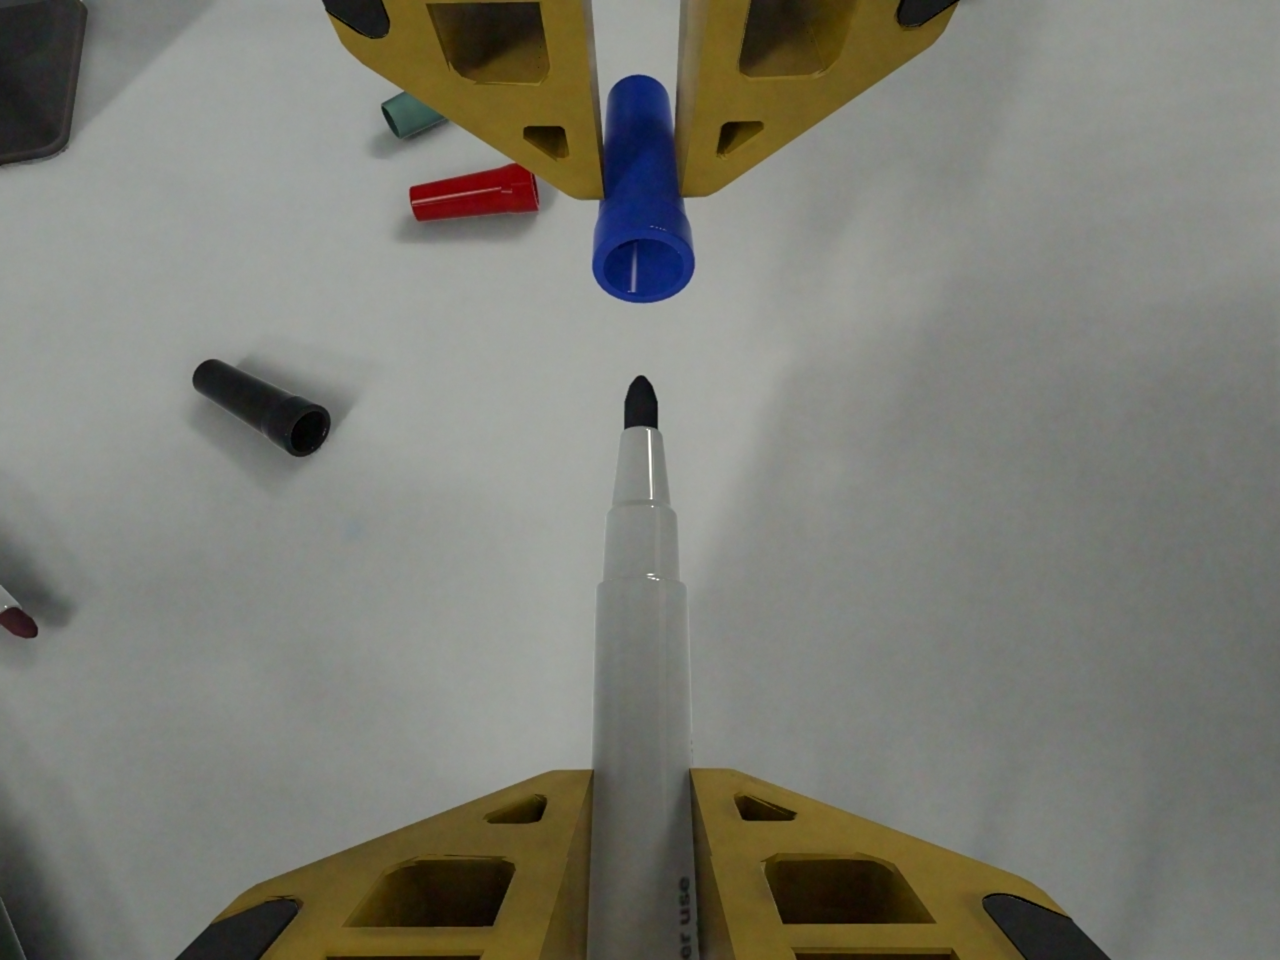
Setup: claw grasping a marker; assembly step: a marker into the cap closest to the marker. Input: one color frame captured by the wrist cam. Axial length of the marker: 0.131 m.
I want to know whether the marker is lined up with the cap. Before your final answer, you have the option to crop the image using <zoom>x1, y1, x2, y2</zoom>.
<zoom>480, 50, 980, 550</zoom>
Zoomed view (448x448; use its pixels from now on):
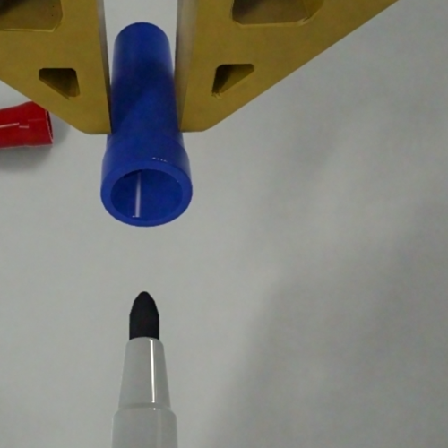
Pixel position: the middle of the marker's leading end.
(144, 292)
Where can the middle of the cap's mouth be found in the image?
(146, 196)
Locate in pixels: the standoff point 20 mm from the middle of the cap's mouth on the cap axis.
(150, 306)
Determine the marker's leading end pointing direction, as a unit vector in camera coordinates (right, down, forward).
[0.00, -0.94, 0.35]
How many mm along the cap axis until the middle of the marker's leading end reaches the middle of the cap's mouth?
12 mm
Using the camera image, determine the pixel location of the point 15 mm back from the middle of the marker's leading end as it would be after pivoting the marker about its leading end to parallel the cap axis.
(146, 378)
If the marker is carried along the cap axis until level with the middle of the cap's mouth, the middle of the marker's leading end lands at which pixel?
(142, 233)
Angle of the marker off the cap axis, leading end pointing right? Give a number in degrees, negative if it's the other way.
1
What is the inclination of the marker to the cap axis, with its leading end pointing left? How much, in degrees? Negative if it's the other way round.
-1
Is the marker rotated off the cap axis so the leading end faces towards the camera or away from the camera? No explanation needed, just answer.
towards
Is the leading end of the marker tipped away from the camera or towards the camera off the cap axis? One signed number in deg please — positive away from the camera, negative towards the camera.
-9
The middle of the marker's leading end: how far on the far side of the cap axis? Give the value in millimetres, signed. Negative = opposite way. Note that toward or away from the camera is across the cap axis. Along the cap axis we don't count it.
8
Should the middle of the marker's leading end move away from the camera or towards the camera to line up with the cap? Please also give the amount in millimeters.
8 mm towards
